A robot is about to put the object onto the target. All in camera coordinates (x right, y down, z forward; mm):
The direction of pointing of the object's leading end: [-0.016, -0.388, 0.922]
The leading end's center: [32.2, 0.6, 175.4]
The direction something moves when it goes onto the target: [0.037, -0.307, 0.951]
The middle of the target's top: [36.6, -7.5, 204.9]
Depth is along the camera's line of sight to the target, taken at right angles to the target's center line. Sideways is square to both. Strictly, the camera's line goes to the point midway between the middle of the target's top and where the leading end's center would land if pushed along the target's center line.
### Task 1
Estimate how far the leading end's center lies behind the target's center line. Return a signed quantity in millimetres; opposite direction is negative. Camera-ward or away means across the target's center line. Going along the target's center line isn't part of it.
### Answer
-3

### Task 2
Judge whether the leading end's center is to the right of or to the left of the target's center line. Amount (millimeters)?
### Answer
Left, 2 mm

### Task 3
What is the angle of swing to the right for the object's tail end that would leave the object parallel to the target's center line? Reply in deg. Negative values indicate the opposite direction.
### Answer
0

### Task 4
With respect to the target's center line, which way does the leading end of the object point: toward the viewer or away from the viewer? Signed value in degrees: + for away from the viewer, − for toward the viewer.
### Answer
-6
